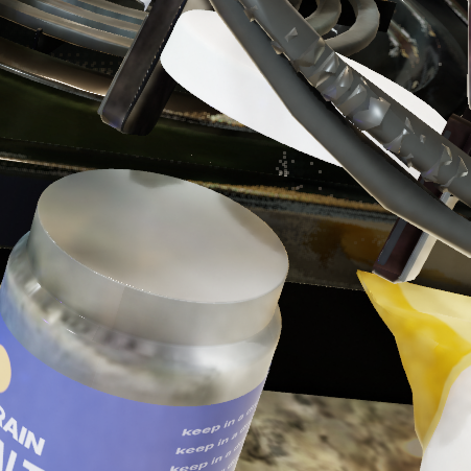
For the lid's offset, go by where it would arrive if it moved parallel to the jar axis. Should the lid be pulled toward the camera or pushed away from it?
pulled
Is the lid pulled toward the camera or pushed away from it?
pushed
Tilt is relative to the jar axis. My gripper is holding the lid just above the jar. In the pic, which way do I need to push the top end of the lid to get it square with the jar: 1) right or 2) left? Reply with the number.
2
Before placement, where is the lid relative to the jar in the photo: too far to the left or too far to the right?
It's too far to the right.
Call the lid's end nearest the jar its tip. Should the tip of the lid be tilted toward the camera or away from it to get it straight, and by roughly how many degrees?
Away from the camera, 10°
